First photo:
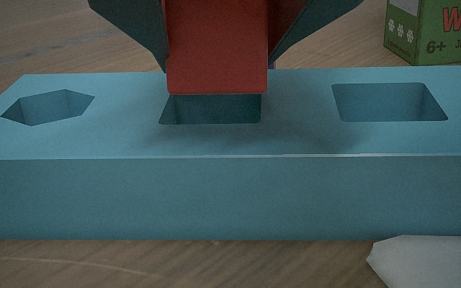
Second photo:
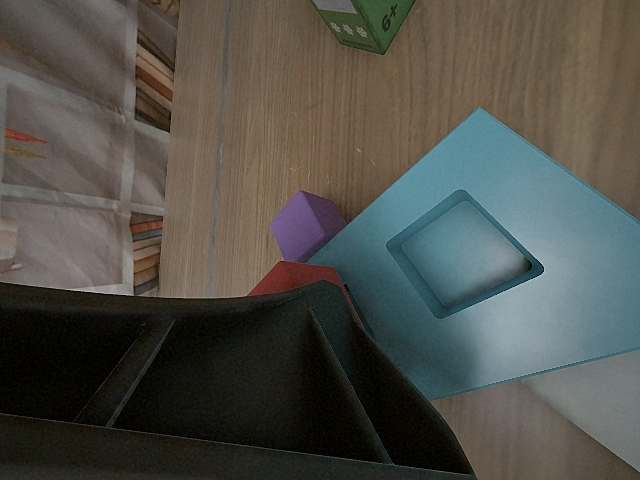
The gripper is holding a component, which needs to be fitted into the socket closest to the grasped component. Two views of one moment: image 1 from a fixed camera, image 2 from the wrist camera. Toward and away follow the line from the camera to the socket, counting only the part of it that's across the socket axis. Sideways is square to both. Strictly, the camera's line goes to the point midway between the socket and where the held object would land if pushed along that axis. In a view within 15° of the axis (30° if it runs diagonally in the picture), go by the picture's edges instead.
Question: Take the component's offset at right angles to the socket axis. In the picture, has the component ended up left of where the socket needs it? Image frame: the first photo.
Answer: No
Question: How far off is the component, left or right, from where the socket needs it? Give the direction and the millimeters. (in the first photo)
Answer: 3.2 mm right
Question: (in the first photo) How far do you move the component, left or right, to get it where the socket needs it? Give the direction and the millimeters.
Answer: 3.2 mm left
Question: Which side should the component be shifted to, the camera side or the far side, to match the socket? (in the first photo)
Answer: The camera side, 6.1 mm.
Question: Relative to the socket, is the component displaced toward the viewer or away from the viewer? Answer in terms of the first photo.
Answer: Away from the viewer
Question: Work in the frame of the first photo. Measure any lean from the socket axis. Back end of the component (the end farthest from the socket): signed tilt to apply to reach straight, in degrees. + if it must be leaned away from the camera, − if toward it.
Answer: -8.2°
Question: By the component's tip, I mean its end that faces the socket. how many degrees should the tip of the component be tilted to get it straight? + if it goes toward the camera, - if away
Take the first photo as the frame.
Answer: -8.2°
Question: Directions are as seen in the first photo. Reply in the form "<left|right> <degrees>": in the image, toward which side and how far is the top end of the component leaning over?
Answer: right 1.7
